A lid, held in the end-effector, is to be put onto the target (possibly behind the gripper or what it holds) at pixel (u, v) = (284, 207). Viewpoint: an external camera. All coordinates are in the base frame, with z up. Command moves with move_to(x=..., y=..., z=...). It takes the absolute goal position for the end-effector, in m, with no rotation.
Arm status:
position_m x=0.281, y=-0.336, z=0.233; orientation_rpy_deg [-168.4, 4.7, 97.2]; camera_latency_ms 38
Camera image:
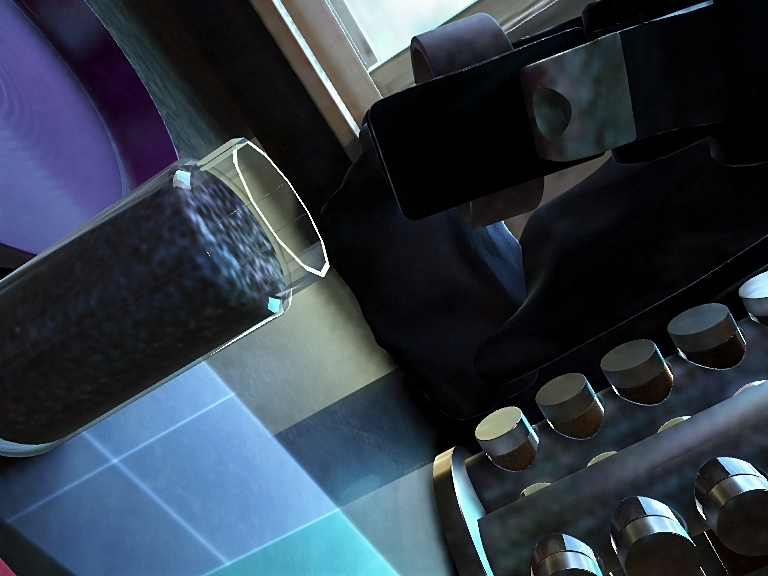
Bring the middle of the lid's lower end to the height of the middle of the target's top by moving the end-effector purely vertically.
move_to(x=0.281, y=-0.336, z=0.195)
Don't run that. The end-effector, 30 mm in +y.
move_to(x=0.281, y=-0.306, z=0.233)
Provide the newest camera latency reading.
38 ms
